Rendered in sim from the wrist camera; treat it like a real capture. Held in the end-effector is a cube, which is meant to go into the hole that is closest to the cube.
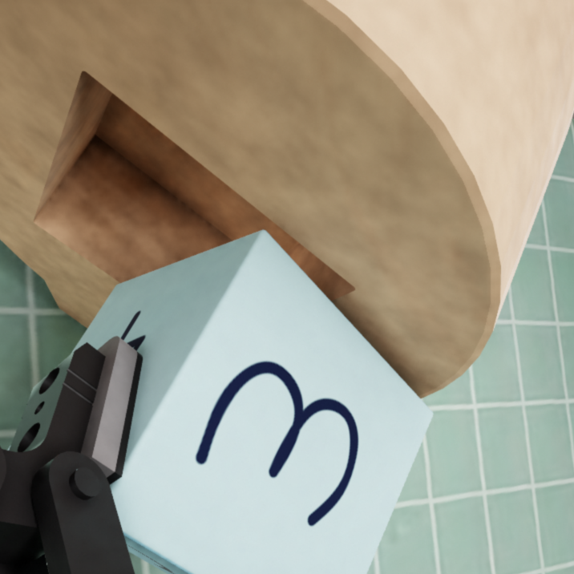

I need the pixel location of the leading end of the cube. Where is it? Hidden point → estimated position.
(262,343)

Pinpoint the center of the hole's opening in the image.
(170,250)

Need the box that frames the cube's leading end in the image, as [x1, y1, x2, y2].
[116, 226, 435, 413]

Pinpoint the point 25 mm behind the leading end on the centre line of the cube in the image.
(222,417)

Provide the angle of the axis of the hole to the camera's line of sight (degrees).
61

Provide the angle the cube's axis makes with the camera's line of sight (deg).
64

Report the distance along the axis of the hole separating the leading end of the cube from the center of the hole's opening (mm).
3.4

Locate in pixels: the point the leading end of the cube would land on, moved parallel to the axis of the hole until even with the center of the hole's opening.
(267,333)

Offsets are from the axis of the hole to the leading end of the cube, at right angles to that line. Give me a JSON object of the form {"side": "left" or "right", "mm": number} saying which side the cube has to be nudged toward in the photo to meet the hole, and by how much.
{"side": "left", "mm": 33.6}

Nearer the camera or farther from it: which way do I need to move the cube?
Nearer the camera.

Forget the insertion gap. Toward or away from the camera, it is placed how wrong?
Too far away from the camera

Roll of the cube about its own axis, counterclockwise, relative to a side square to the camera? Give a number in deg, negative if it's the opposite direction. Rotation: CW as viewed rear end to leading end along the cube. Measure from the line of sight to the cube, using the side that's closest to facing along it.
-32

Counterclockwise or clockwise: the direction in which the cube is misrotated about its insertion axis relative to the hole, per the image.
clockwise

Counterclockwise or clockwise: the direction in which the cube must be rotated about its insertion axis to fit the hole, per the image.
counterclockwise

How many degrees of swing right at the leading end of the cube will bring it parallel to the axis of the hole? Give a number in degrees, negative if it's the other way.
-1

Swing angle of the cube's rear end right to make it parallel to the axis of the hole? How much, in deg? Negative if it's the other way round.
1

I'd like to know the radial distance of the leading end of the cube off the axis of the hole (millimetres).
36.1
